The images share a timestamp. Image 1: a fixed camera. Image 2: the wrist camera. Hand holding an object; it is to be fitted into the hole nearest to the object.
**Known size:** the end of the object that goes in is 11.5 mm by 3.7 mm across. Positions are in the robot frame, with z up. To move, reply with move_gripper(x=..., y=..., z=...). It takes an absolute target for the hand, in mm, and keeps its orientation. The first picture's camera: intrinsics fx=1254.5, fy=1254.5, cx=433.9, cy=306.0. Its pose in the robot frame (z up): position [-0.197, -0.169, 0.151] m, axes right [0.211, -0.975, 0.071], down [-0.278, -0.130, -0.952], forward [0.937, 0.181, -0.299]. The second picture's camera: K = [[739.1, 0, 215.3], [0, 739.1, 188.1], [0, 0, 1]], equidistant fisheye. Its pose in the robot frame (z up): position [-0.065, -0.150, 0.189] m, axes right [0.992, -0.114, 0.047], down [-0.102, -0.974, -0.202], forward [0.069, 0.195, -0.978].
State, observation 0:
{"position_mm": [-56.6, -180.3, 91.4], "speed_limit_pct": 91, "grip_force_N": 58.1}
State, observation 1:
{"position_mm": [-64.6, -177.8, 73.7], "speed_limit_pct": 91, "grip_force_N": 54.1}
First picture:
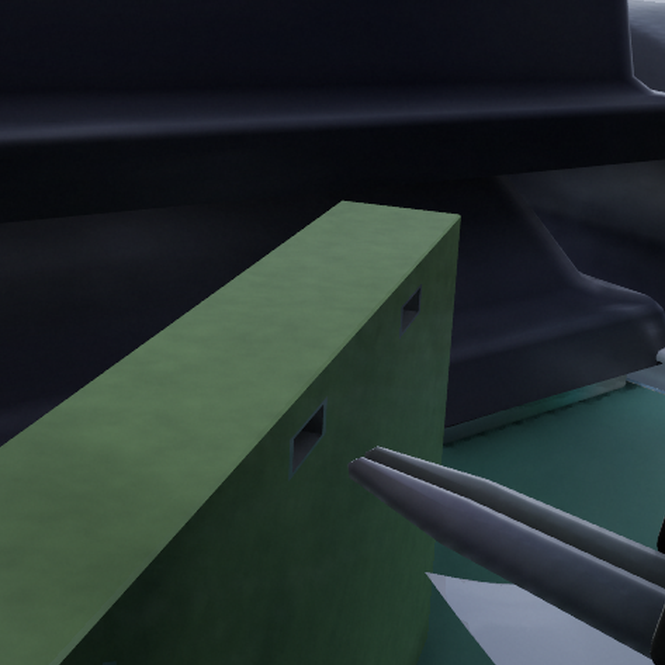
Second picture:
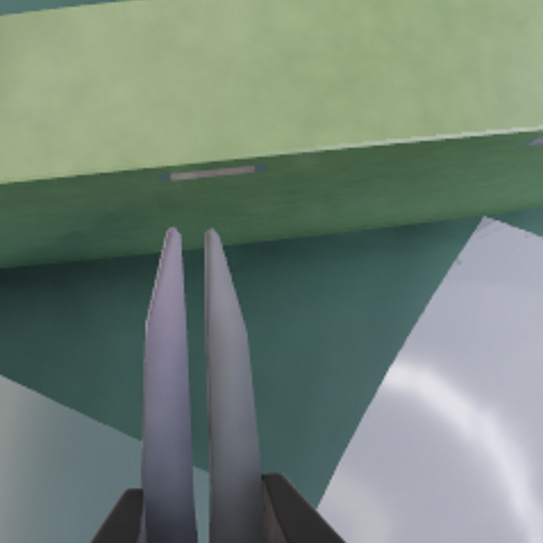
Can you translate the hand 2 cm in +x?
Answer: move_gripper(x=-44.6, y=-177.8, z=73.7)

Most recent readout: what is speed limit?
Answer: 91%
